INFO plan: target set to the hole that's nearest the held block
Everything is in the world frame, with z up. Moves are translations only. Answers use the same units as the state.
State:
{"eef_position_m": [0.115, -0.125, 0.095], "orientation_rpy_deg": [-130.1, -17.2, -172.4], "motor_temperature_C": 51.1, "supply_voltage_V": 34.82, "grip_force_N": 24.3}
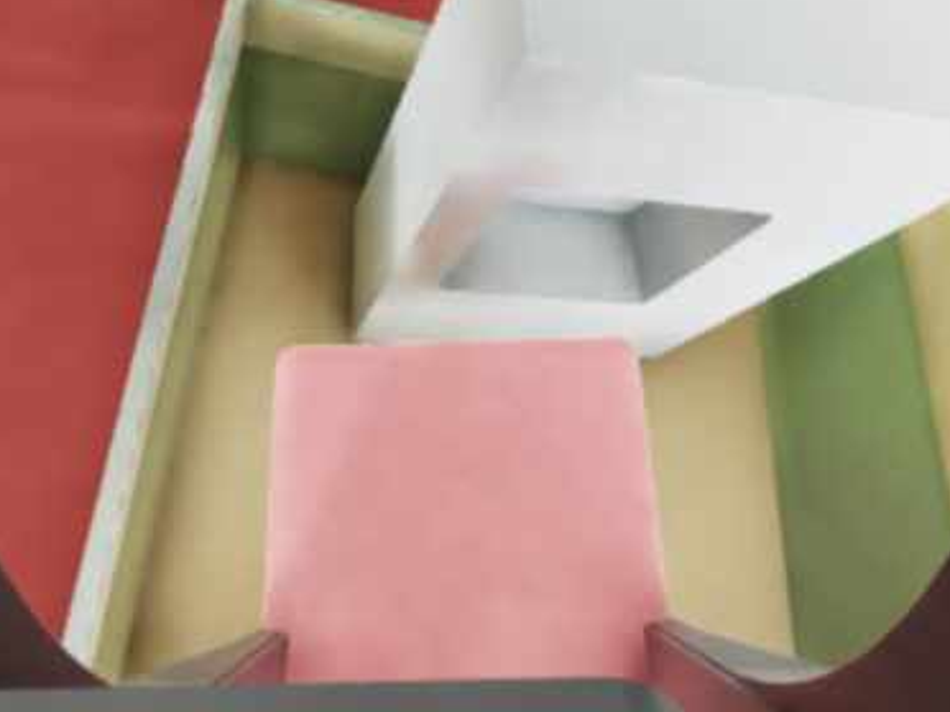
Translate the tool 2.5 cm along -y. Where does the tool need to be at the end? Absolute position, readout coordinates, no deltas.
[0.115, -0.150, 0.095]
